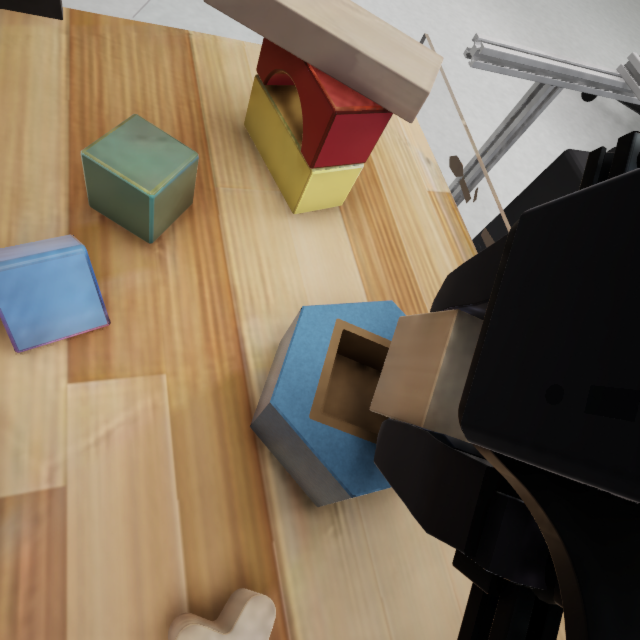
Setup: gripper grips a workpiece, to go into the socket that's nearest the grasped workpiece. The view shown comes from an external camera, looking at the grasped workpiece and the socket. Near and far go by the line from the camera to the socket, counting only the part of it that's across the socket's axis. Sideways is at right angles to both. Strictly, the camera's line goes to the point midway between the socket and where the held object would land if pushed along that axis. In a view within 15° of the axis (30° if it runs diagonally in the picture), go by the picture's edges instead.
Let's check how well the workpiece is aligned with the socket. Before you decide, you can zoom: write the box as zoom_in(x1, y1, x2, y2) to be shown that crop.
zoom_in(280, 290, 510, 520)
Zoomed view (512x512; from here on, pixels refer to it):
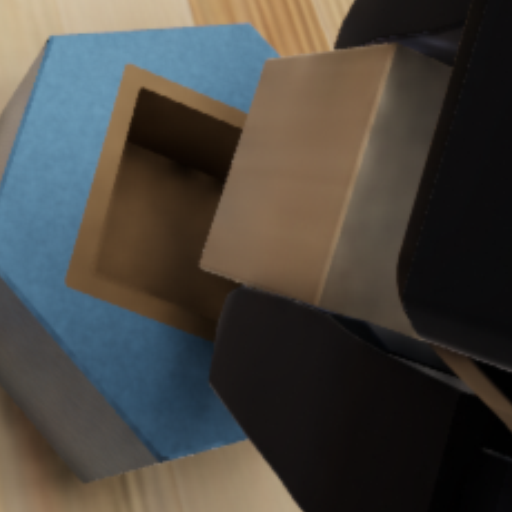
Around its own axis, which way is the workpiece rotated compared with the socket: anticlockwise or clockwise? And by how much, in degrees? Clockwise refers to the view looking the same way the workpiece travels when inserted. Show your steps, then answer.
Across its leading end, its midline runs from (291, 300) to (354, 96)
Matched to the socket, that would run from (286, 299) to (358, 98)
So it's rolled about 3° anticlockwise
Answer: 3 degrees anticlockwise
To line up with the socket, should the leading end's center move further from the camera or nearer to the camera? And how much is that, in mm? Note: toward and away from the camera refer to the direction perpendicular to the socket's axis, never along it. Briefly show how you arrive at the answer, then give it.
Leading end at (323, 196), socket at (212, 212)
Gap along the axis ≈ 16.8 mm
Pushed straight in, it lands at (263, 234)
Its miss has a component of 29.9 px further from the camera
Scale that way ≈ 5.53 px/mm
Offset = 29.9 / 5.53 = 5.4 mm
Answer: 5.4 mm nearer
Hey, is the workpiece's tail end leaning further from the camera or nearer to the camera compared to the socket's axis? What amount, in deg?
15 degrees nearer
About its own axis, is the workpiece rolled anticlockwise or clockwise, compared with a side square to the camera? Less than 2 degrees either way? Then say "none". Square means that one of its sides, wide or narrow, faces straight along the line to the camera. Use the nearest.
Clockwise
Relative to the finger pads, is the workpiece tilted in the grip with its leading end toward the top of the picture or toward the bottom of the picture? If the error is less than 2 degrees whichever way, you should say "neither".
neither
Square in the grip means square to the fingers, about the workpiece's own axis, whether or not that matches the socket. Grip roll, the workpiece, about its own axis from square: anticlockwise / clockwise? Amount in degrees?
0 degrees
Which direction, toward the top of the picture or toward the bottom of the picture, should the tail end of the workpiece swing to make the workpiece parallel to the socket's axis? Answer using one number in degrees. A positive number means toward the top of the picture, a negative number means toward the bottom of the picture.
19
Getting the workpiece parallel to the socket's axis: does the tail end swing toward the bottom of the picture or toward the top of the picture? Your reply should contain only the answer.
Up
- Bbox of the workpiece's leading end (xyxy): [195, 57, 439, 332]
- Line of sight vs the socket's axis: 33 degrees
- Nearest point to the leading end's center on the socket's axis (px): (266, 172)
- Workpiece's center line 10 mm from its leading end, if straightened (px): (364, 170)
